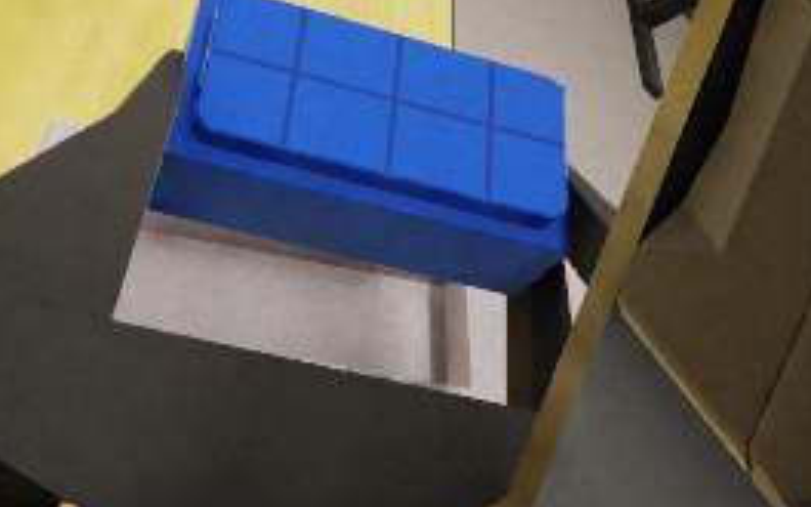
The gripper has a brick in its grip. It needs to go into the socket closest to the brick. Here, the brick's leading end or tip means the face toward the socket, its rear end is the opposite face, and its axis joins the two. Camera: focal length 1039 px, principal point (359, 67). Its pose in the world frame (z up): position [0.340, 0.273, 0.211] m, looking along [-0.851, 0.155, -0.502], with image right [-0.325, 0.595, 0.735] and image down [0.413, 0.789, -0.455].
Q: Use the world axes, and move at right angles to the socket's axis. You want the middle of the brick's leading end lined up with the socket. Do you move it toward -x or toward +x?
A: -x
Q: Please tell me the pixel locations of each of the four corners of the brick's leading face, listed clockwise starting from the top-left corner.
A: (182, 48), (517, 139), (516, 298), (142, 209)
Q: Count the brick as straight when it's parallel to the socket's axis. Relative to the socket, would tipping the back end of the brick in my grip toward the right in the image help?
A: No
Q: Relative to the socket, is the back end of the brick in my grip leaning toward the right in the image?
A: Yes
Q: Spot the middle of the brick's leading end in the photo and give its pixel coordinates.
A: (346, 171)
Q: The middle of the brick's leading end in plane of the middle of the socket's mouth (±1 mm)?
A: No
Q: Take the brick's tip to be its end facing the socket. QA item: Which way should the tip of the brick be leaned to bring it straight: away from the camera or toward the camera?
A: The tip should be leaned 15° toward the camera.
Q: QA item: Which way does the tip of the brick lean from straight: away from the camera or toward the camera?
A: The tip leans 15° away from the camera.
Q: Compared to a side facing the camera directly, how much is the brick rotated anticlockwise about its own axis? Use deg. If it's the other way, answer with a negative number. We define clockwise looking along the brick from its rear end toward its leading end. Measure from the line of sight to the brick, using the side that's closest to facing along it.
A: 23
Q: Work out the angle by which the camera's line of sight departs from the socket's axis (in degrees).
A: 41
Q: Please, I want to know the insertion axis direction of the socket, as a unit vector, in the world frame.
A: [-0.12, 0.55, -0.82]
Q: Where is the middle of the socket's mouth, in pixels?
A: (301, 281)
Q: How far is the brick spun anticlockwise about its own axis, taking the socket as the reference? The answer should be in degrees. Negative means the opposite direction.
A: 1
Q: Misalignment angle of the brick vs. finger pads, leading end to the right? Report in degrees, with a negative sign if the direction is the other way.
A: 0
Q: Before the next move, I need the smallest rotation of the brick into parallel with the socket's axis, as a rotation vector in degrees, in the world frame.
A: [11, -10, -9]
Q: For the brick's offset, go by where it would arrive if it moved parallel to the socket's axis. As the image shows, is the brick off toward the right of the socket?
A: Yes
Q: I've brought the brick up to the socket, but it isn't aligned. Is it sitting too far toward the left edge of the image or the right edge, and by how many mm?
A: The right edge, 1.9 mm
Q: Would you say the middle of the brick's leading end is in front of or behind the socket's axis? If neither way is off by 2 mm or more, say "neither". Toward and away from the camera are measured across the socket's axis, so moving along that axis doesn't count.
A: In front
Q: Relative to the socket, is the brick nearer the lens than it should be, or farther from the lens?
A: Nearer
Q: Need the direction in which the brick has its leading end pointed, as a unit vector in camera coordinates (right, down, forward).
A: [-0.32, 0.53, 0.78]
